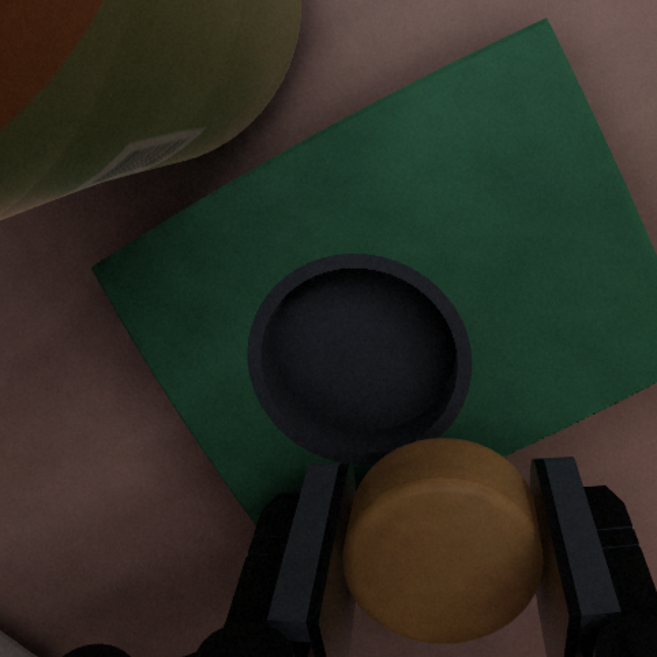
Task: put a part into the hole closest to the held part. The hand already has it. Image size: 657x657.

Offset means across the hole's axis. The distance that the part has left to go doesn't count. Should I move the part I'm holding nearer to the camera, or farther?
I should move it nearer.

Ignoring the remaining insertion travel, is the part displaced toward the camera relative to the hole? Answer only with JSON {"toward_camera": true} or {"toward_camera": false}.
{"toward_camera": false}

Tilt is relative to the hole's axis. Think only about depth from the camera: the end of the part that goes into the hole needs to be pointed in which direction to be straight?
Toward the camera

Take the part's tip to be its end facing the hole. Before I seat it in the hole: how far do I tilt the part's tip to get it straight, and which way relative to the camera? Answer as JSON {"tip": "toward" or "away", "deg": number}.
{"tip": "toward", "deg": 5}

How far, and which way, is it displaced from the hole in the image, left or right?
17.6 mm right

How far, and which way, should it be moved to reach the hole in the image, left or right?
17.6 mm left

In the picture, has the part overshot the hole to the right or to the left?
It has overshot to the right.
